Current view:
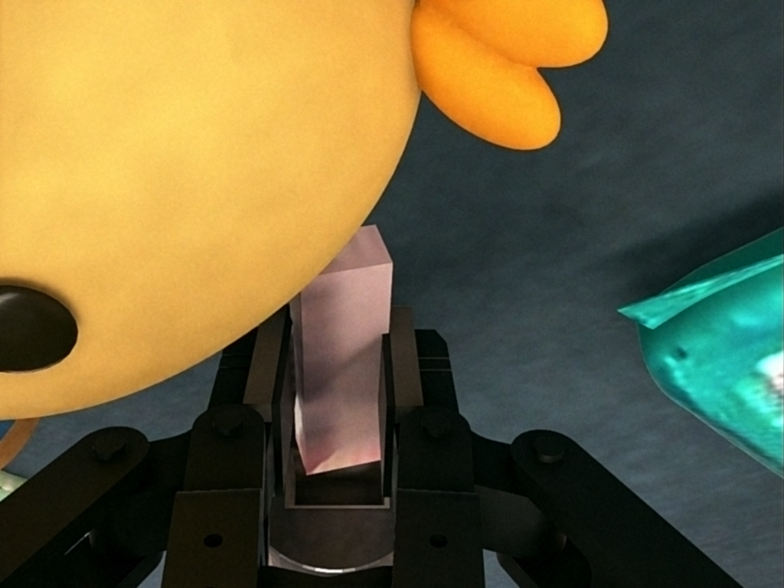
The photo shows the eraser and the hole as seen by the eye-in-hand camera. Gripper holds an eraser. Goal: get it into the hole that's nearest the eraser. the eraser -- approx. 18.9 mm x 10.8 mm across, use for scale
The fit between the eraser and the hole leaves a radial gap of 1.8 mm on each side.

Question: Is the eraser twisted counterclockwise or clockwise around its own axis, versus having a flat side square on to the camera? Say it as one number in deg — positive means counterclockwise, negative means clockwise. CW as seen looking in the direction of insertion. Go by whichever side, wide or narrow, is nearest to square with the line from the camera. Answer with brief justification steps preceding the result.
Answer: Across its leading end, its midline runs from (301, 458) to (376, 441)
Square to the camera, that would run from (300, 449) to (378, 450)
So it's rolled about 16° counterclockwise
=> 16

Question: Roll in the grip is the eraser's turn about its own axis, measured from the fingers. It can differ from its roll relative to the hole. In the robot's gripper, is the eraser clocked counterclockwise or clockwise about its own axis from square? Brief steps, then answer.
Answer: Across its leading end, its midline runs from (301, 458) to (376, 441)
Square in the fingers, that would run from (300, 449) to (378, 450)
So it's rolled about 16° counterclockwise
=> counterclockwise

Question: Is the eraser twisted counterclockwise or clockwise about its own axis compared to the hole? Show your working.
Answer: Across its leading end, its midline runs from (301, 458) to (376, 441)
Matched to the hole, that would run from (300, 449) to (378, 450)
So it's rolled about 16° counterclockwise
=> counterclockwise

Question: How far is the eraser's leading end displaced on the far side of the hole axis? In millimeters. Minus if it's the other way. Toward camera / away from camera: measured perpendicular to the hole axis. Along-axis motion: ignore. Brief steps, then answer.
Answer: Leading end at (339, 450), hole at (337, 477)
Gap along the axis ≈ 2.7 mm
Pushed straight in, it lands at (339, 455)
Its miss has a component of 22.0 px away from the camera
Scale that way ≈ 3.75 px/mm
Offset = 22.0 / 3.75 = 5.9 mm
=> 5.9

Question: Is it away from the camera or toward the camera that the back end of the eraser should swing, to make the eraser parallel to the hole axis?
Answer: toward

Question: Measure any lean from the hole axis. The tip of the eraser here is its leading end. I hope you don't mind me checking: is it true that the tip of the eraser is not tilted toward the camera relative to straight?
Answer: No

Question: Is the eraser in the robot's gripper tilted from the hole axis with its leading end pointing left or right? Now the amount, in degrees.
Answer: left, 1°

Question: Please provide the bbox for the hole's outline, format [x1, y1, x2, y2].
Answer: [288, 450, 384, 505]

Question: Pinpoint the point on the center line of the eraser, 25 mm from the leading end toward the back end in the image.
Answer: (340, 387)

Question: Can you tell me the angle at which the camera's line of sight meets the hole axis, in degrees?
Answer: 26°

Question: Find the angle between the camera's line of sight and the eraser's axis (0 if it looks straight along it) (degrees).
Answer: 33°

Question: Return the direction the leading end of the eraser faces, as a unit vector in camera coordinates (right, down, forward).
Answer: [-0.05, 0.69, 0.72]

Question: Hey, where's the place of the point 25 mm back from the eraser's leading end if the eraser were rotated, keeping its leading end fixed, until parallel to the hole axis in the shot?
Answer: (337, 395)
